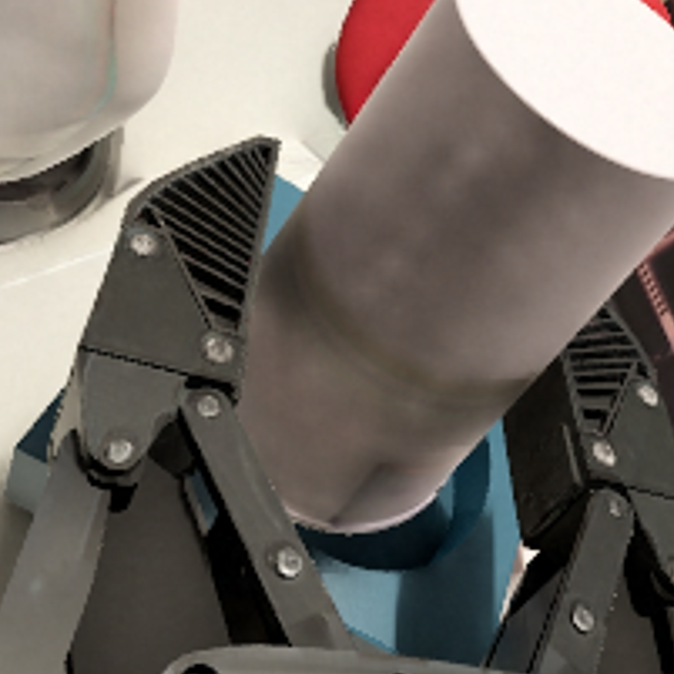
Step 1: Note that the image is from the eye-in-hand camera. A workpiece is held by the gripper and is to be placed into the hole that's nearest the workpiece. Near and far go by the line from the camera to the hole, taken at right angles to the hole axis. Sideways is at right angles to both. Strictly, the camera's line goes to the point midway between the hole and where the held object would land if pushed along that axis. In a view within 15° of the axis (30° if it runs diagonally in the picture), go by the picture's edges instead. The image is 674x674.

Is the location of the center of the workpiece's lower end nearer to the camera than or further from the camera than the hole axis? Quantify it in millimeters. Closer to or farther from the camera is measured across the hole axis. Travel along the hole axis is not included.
Nearer, 12 mm

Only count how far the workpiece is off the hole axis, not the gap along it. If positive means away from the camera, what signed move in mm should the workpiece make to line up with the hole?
+12 mm

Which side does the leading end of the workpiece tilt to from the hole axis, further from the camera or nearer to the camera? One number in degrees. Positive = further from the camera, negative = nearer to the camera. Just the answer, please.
-1
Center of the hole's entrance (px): (376, 434)
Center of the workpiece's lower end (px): (333, 393)
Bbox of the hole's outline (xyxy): [249, 319, 490, 571]
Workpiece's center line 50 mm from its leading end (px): (415, 287)
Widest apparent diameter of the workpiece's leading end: 281 px
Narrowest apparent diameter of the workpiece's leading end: 236 px
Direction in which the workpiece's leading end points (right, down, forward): [-0.44, 0.60, 0.67]
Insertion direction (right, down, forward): [-0.44, 0.58, 0.69]
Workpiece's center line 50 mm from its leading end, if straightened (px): (414, 292)
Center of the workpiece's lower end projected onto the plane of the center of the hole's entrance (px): (309, 423)
